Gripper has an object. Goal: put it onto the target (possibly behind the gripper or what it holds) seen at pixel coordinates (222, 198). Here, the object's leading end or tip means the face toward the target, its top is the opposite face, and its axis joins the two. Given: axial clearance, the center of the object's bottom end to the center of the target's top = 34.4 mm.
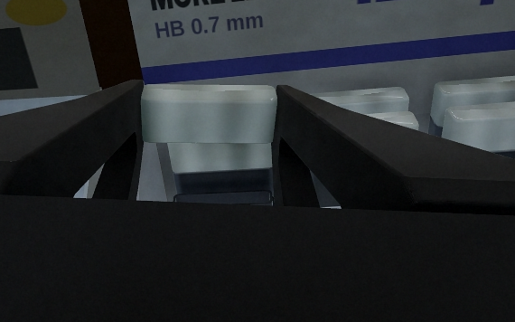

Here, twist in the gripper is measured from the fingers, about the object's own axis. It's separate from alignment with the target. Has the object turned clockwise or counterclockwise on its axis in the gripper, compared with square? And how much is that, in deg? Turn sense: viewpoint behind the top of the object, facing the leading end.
Counterclockwise, 2 degrees
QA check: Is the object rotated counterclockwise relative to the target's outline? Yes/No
Yes
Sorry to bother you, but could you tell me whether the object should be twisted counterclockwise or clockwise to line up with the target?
Clockwise
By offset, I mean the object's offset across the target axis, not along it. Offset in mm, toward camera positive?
15.3 mm
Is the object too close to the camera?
Yes.
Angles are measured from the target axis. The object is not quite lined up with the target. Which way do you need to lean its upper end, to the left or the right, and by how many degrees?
To the left, 7°
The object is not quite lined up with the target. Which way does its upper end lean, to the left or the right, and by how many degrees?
To the right, 7°
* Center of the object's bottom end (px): (207, 134)
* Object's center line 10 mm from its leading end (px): (208, 98)
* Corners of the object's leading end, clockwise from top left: (143, 124), (270, 125), (274, 144), (140, 143)
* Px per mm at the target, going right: 3.3
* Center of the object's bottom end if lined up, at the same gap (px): (211, 101)
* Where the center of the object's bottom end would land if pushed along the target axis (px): (220, 235)
